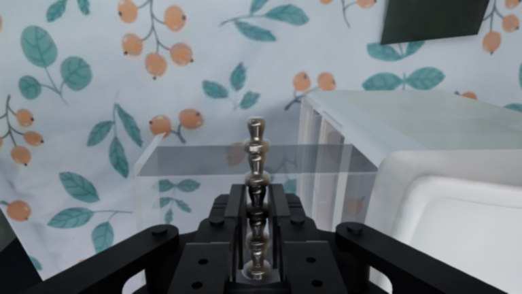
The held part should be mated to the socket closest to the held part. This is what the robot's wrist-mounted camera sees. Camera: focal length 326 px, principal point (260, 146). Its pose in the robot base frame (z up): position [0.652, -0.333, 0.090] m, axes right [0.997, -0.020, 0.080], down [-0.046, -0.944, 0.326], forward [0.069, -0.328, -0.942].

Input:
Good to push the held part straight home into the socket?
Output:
Not yet. Tilt the held part's rear end 5 deg toward the camera, pivoting on its leading end. Move the held part 0.15 cm left and 0.52 cm away from the camera. Then push it straight in.
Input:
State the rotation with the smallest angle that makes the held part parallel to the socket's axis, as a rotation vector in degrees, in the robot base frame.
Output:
[5, 0, 0]
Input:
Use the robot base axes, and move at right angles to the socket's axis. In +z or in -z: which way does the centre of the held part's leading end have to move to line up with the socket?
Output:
-z
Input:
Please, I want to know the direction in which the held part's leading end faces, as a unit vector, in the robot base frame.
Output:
[-0.02, -1.00, 0.09]
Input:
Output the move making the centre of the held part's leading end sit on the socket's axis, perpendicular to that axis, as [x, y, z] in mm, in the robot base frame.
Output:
[-1.2, 0.0, -5.3]
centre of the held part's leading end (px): (258, 274)
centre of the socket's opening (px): (255, 270)
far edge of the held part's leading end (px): (258, 267)
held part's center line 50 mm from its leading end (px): (257, 179)
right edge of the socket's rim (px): (267, 269)
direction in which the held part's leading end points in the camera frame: [0.01, 0.97, 0.24]
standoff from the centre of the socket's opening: 0.18 cm
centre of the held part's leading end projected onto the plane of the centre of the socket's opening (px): (258, 277)
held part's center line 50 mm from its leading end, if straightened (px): (257, 182)
